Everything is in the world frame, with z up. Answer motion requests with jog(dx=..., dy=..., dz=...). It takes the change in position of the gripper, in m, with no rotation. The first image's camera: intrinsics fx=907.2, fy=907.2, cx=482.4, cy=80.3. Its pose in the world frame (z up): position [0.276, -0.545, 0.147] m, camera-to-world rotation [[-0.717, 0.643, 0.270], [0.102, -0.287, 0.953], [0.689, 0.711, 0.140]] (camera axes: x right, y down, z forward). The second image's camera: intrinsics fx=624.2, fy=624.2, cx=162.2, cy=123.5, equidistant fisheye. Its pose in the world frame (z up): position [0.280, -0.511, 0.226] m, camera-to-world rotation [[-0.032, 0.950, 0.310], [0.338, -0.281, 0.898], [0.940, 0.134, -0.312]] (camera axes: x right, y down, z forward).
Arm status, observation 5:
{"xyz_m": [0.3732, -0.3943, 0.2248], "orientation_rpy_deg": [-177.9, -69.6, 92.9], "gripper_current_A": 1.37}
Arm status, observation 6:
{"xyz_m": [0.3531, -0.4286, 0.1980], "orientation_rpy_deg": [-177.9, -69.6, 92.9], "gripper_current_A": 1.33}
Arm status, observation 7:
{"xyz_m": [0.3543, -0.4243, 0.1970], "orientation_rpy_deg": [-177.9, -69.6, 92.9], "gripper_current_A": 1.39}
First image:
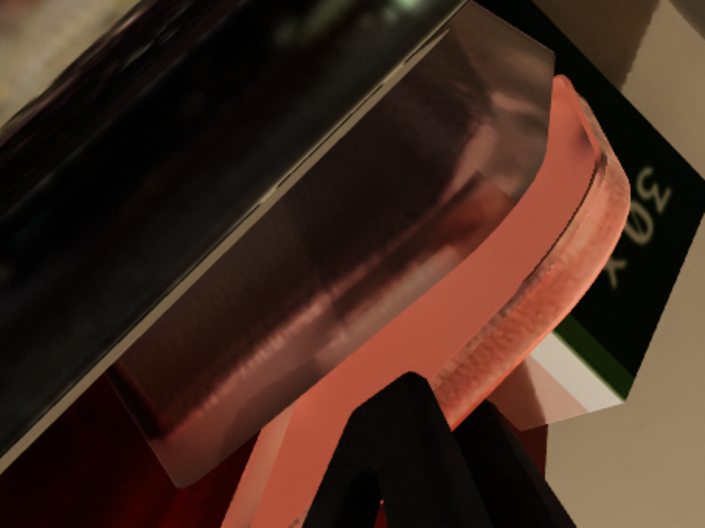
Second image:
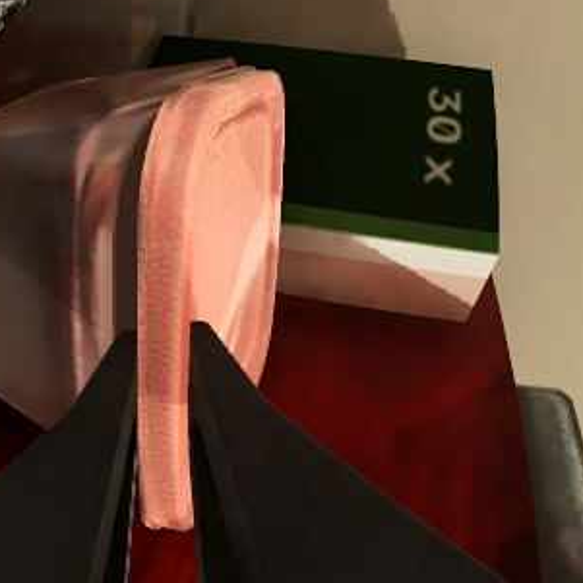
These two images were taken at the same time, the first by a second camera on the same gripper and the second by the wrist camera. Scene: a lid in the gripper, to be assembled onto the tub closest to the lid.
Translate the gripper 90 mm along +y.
jog(dx=0.0000, dy=0.0900, dz=0.0000)

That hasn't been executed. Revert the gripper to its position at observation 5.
jog(dx=0.0189, dy=0.0300, dz=0.0278)
